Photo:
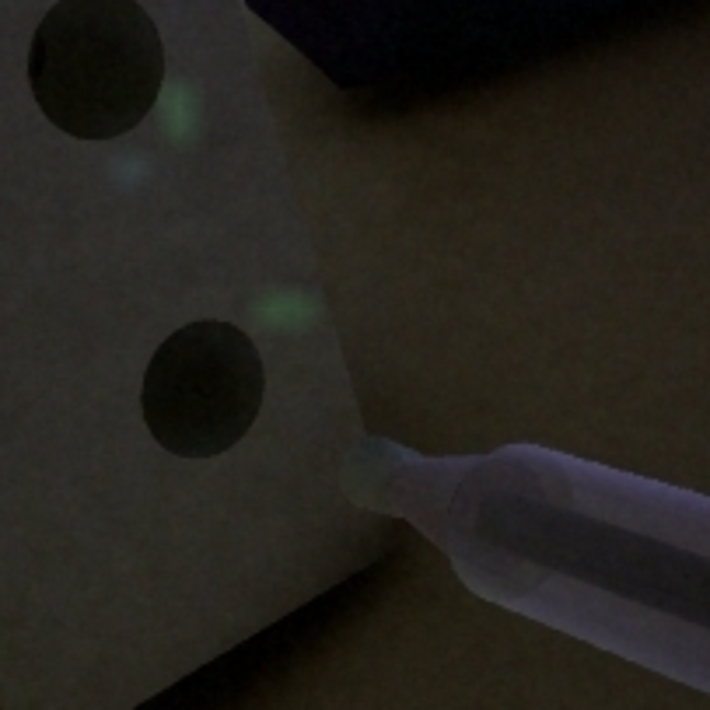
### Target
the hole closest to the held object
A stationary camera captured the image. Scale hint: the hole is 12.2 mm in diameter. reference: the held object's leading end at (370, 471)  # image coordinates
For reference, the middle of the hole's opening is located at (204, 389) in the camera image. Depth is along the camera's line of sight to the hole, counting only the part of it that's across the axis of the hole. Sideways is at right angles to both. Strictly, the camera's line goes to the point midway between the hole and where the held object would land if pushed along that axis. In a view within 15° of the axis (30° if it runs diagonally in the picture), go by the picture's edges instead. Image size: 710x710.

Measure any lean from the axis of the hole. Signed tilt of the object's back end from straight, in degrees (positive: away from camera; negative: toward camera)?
-2°
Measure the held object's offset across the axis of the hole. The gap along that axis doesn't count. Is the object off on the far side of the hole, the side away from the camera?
No
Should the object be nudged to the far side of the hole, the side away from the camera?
Yes
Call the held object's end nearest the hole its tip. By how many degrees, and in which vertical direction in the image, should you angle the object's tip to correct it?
2° up
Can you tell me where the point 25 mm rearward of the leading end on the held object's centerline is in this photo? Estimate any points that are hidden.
(607, 556)
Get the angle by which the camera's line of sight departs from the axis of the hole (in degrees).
33°
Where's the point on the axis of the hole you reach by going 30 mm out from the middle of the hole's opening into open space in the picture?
(411, 474)
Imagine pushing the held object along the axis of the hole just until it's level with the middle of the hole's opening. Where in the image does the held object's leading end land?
(165, 385)
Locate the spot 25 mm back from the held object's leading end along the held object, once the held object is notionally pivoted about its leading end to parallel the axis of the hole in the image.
(613, 573)
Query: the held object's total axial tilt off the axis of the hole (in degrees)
3°
